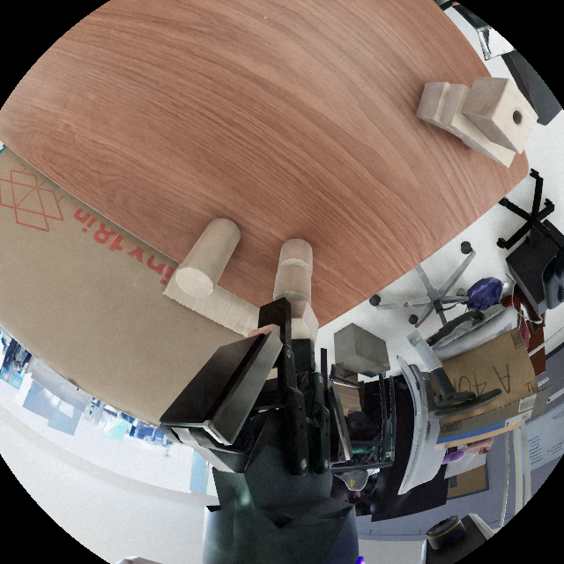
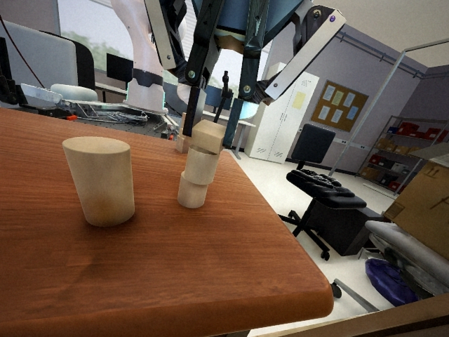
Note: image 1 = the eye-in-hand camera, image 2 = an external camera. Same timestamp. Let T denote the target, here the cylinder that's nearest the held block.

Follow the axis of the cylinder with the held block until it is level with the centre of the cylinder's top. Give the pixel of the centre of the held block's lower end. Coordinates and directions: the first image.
[295, 306]

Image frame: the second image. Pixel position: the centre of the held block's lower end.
[209, 142]

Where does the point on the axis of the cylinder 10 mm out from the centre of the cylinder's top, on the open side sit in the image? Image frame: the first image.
[290, 316]

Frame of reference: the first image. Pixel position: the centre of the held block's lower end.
[295, 312]

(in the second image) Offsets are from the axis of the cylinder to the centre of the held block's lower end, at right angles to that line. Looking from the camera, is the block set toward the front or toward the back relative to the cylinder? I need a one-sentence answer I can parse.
It is set toward the back.

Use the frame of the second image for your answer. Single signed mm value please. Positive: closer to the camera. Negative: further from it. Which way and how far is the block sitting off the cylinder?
-2.0

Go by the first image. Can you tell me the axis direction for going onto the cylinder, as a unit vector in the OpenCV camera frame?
[0.08, -0.69, 0.72]

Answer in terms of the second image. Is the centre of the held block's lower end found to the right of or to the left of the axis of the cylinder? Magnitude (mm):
Right, 2.6 mm

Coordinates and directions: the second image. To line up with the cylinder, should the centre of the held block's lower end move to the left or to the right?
Left

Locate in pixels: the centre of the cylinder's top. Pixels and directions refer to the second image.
[205, 149]

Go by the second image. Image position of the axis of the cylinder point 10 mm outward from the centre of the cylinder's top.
[207, 138]

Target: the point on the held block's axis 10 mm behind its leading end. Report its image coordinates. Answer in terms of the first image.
[291, 324]

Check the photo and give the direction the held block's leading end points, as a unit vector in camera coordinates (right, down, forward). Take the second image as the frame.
[-0.21, 0.80, 0.56]

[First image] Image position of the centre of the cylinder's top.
[291, 305]

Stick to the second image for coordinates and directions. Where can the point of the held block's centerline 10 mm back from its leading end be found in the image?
[211, 132]

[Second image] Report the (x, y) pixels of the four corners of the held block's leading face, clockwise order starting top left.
[186, 142], [202, 133], [229, 142], [218, 154]

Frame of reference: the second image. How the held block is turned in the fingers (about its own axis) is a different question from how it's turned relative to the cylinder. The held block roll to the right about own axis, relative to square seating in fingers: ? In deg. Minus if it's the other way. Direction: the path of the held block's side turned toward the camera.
-10

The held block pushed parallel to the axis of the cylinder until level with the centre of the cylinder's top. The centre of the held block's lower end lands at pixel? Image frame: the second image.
[208, 149]

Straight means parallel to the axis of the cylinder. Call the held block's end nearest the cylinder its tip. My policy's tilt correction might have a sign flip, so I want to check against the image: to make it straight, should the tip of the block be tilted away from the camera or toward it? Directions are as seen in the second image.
The tip should be tilted toward the camera.

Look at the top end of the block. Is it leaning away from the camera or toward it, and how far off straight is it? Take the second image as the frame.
Toward the camera, 14 degrees

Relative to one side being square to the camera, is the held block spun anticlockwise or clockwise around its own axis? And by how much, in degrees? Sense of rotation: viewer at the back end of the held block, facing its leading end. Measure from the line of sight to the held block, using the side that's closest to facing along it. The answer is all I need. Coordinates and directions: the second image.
Clockwise, 21°
